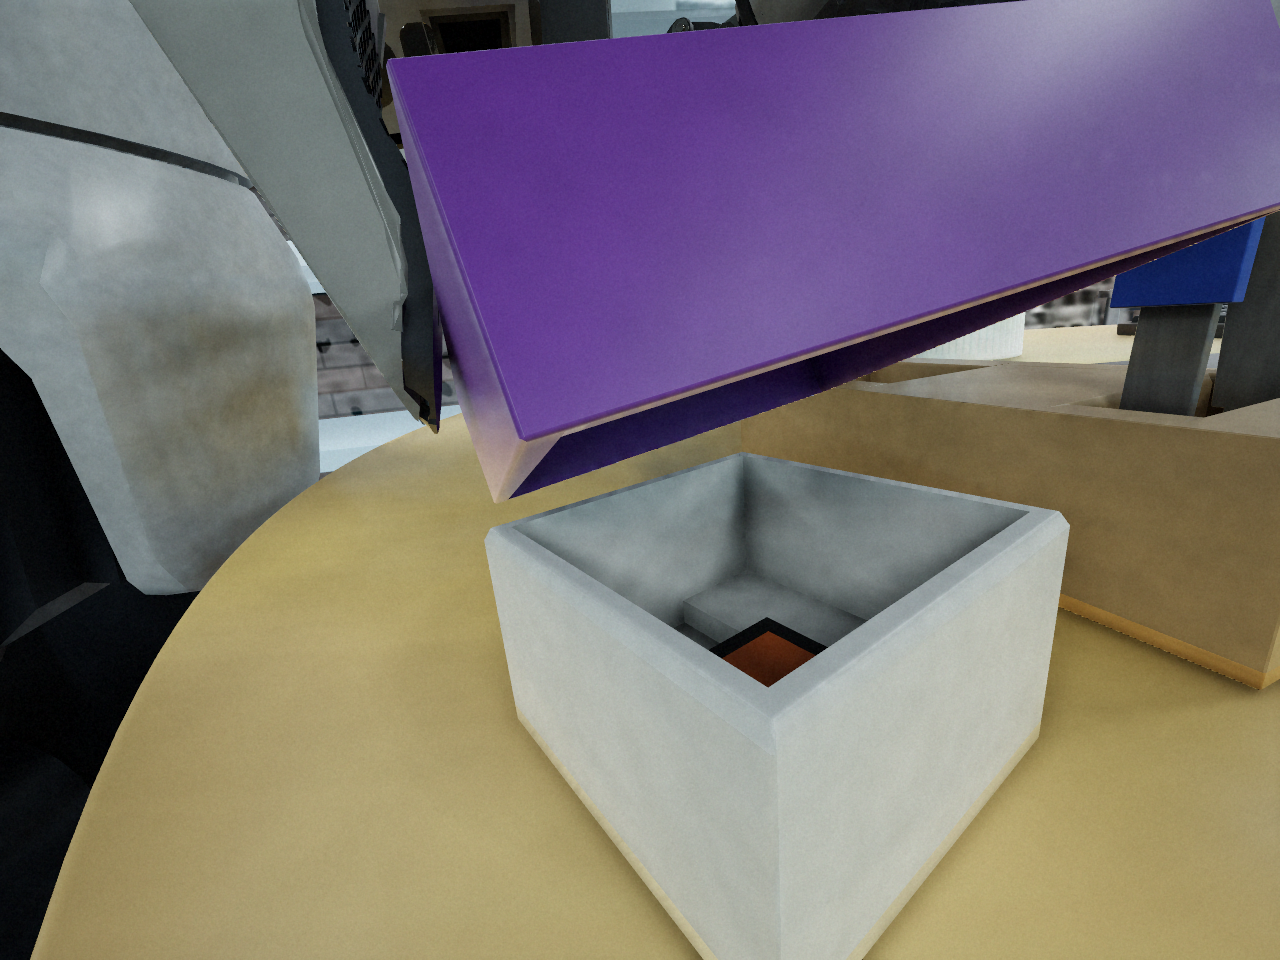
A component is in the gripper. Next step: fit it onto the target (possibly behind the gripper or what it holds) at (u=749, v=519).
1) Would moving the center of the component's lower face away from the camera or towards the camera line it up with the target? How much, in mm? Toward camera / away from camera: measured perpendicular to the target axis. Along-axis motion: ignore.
Away, 7.0 mm

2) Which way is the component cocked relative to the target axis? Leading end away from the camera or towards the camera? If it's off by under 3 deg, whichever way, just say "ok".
Towards

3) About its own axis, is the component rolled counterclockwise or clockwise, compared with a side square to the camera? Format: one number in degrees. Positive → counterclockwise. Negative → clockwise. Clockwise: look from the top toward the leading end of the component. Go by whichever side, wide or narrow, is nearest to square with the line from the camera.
32.3

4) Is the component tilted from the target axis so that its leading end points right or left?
Right

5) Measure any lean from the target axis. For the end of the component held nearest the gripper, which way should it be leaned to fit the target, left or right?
right

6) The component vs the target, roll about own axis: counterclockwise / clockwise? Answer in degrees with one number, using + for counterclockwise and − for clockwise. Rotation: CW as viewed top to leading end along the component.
-15.7

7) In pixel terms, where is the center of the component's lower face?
(770, 401)

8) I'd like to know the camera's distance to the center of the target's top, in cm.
7.8 cm

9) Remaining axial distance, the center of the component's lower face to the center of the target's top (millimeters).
18.0 mm

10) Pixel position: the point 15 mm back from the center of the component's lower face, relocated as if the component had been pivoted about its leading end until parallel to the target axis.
(767, 267)

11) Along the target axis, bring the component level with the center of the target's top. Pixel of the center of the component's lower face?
(773, 539)

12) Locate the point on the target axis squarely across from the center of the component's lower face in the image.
(745, 393)
